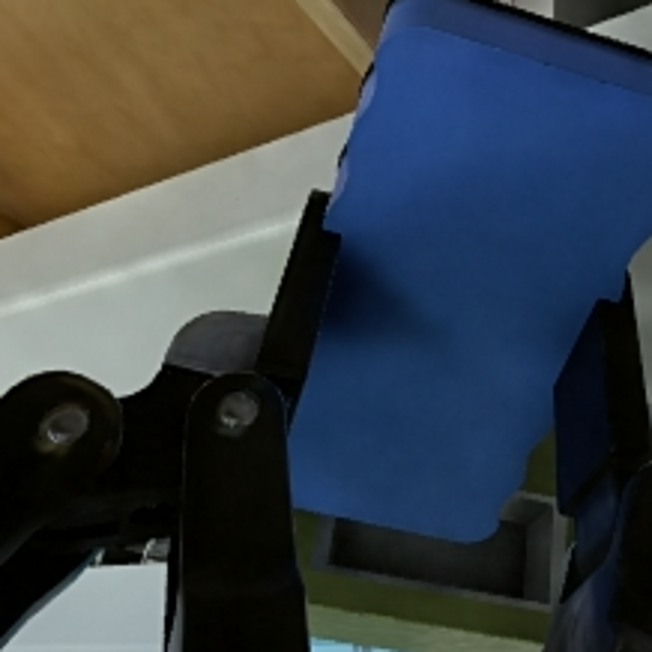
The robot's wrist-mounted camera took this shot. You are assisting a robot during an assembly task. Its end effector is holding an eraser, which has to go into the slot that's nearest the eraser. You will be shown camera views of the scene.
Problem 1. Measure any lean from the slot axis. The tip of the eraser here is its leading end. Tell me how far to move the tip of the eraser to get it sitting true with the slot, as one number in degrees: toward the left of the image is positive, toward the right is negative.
-3°
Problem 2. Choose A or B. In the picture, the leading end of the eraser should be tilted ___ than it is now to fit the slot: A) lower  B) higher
B
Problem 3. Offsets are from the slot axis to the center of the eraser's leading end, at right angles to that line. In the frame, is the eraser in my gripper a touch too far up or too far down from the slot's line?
up
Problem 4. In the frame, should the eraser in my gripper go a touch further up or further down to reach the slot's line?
down
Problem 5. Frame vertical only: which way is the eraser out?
Toward the top
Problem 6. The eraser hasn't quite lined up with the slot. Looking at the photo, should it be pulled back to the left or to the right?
It should be pulled back to the right.
